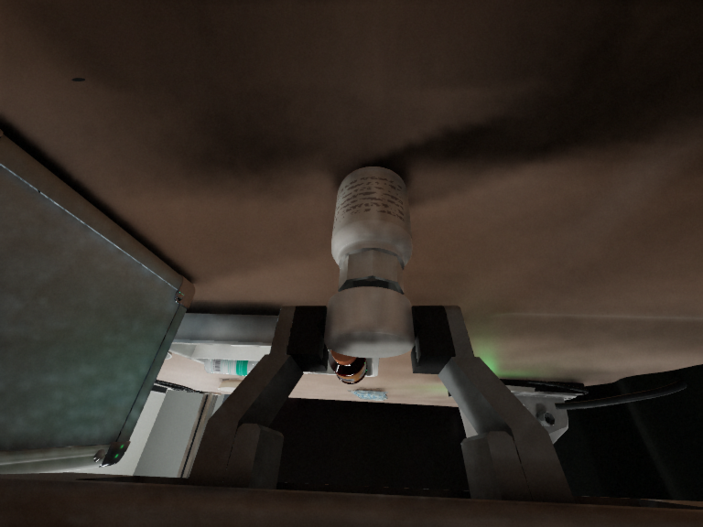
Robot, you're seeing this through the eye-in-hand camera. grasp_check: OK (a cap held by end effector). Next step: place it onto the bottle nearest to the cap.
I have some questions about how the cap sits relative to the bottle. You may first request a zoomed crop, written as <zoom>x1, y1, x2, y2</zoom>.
<zoom>300, 260, 420, 380</zoom>
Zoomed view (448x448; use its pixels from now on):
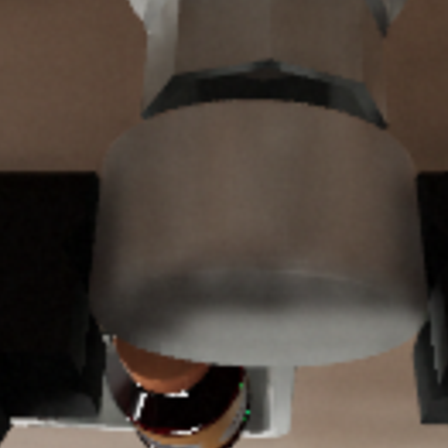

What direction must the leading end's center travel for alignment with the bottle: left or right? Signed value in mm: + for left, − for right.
-0.5

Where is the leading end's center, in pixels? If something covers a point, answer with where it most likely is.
(256, 175)

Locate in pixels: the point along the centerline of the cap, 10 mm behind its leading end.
(256, 277)

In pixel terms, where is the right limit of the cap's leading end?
(413, 178)

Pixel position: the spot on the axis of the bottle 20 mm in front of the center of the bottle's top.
(260, 327)

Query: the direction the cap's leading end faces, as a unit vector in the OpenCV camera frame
[0.05, -0.82, 0.57]

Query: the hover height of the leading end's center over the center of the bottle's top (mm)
5.6

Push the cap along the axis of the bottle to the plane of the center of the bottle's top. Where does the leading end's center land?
(257, 122)
